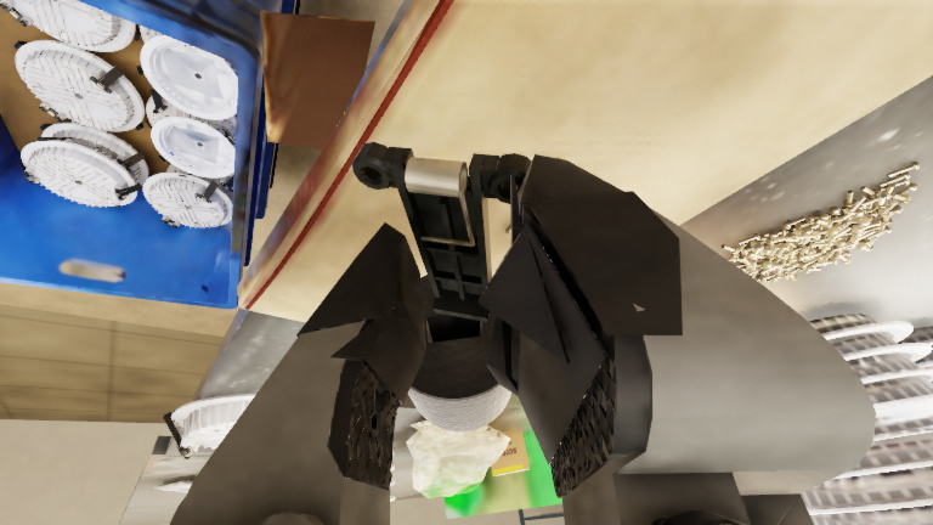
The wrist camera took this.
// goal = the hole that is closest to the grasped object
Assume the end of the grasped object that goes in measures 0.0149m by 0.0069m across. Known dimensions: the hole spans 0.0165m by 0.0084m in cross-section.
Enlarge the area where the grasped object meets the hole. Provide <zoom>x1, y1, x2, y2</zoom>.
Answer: <zoom>330, 80, 620, 370</zoom>
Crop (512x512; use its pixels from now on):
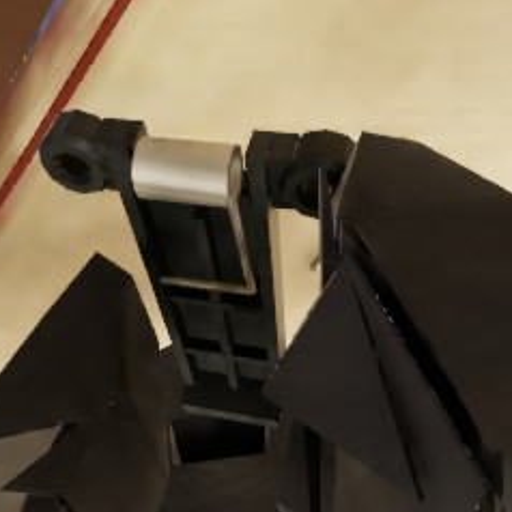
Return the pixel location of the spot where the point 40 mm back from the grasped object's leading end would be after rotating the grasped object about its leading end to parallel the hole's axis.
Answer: (223, 207)
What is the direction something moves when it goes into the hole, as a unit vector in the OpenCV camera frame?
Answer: [0.03, 0.58, 0.81]
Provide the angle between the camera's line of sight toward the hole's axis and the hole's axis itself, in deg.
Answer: 25°
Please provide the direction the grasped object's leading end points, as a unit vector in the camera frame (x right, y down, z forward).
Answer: [0.09, 0.56, 0.82]
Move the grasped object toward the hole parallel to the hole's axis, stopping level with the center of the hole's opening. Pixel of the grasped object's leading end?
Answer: (239, 433)
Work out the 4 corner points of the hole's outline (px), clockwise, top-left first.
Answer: (169, 419), (265, 406), (272, 452), (172, 465)
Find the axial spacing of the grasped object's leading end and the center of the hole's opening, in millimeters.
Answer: 12 mm
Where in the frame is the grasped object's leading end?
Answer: (236, 399)
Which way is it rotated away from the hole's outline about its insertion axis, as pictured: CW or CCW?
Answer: CW
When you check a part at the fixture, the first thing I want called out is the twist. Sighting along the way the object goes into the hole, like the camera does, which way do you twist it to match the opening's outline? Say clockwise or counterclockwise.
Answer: counterclockwise
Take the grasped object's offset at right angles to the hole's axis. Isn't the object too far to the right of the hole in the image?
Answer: Yes
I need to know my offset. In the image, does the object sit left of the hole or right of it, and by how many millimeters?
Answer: Right of it, 3 mm
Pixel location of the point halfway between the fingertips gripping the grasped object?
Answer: (217, 291)
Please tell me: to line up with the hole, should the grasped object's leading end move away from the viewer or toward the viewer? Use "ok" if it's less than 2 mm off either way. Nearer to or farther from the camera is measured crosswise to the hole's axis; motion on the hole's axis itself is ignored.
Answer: ok
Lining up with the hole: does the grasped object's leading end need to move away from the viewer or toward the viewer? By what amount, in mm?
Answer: 0 mm
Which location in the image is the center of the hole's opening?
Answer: (220, 435)
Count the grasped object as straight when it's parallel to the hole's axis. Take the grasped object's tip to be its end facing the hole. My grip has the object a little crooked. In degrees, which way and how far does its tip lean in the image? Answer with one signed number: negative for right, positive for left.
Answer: -4°
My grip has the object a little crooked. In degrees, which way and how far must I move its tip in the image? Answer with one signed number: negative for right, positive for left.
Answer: 4°
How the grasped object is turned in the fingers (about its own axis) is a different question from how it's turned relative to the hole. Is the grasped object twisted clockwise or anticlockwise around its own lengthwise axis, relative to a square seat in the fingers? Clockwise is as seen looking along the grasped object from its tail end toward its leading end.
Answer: clockwise
